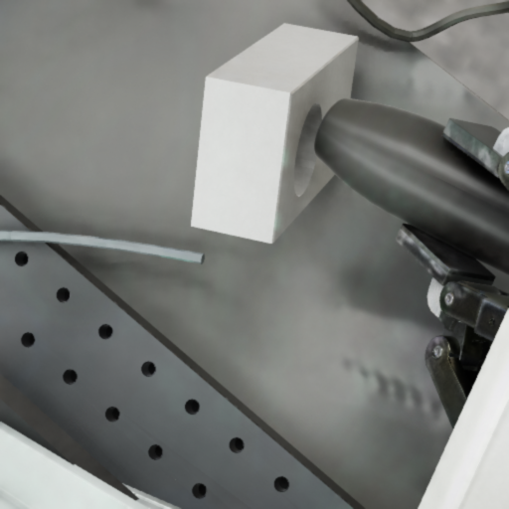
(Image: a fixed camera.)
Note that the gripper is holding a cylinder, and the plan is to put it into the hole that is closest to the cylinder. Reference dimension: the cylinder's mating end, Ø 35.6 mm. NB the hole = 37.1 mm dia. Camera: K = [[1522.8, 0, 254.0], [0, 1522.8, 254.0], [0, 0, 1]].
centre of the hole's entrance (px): (308, 149)
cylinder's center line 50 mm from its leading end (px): (442, 182)
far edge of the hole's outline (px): (318, 151)
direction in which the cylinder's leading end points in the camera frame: [-0.83, -0.45, 0.33]
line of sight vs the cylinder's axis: 71°
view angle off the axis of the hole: 77°
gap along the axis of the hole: 7.4 mm
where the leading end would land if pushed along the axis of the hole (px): (310, 122)
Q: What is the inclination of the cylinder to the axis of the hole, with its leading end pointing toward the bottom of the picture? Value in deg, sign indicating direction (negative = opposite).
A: -14
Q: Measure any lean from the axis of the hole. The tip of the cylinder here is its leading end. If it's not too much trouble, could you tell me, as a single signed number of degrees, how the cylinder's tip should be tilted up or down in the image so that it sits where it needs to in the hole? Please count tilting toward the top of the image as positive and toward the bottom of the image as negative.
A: -14°
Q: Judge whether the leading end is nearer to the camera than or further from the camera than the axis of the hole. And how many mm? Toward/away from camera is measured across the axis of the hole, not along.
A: nearer, 5.0 mm
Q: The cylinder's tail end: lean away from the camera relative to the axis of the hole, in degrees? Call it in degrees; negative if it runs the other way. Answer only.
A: -7
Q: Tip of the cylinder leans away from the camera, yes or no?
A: Yes
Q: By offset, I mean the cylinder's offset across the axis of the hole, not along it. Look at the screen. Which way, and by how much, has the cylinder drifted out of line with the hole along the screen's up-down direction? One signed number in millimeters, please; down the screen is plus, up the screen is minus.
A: -10.4 mm
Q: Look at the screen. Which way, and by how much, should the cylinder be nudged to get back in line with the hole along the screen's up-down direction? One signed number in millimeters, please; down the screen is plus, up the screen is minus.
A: +10.4 mm
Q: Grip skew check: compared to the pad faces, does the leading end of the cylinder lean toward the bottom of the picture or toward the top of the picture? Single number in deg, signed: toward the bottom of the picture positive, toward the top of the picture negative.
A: 1
